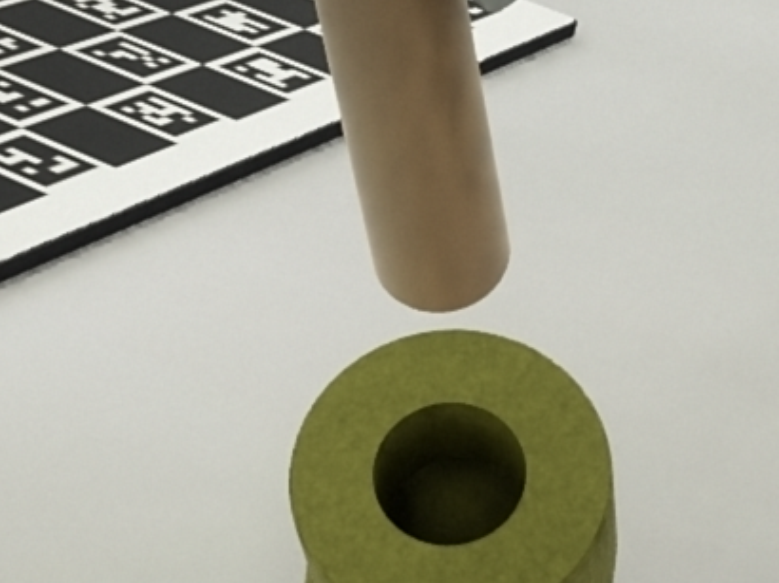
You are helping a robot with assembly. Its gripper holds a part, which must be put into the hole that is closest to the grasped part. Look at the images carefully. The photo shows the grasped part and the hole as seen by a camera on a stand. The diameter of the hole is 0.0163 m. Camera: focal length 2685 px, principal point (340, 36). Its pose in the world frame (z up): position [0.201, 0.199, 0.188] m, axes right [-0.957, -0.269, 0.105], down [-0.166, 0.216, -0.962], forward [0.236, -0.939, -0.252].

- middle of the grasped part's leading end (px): (441, 250)
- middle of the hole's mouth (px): (449, 472)
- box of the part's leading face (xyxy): [372, 190, 510, 312]
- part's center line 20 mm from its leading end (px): (419, 141)
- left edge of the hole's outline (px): (373, 486)
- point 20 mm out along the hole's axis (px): (433, 392)
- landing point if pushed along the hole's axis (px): (473, 441)
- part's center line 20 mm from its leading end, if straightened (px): (422, 141)
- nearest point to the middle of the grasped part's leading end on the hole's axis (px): (412, 284)
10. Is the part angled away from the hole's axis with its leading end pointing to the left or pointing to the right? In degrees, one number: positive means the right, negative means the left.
1
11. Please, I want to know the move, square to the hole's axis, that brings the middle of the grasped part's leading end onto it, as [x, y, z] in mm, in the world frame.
[1.7, 2.9, -2.8]
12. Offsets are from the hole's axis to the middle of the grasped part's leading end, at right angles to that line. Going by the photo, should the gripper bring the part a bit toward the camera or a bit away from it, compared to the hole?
A bit toward the camera, 3 mm.
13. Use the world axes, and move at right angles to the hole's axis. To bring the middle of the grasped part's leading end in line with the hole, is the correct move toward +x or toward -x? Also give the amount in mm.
+x, 2 mm
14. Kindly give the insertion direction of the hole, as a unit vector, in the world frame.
[0.00, -0.70, -0.72]
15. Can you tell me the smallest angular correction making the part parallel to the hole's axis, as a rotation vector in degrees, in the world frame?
[0, -1, 1]
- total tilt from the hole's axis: 1°
